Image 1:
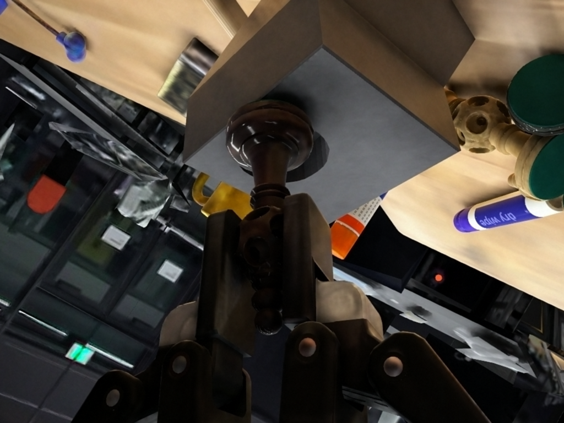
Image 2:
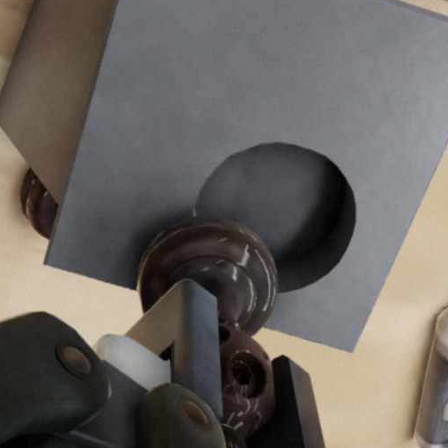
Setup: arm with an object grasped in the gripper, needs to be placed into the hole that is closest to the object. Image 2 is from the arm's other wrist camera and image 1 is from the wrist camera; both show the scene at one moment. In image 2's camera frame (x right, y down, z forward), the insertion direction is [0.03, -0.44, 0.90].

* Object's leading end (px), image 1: (269, 129)
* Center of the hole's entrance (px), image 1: (282, 155)
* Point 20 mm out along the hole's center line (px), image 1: (284, 201)
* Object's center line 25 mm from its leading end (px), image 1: (270, 191)
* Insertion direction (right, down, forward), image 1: [-0.03, -0.84, 0.55]
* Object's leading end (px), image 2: (207, 276)
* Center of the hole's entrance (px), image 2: (273, 221)
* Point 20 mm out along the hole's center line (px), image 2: (281, 261)
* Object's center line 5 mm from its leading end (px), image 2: (207, 287)
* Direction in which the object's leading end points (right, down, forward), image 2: [0.03, -0.46, 0.89]
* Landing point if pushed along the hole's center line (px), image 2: (206, 270)
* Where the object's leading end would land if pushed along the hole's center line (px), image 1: (269, 122)

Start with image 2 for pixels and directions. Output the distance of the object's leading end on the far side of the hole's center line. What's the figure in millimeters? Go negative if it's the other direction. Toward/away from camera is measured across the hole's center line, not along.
9.6

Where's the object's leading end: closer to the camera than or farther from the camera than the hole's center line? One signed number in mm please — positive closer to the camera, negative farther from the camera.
-9.6

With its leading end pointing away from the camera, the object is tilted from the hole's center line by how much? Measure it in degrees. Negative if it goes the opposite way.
-1

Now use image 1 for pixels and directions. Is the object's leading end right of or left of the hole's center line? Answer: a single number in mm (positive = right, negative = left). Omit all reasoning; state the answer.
-4.1
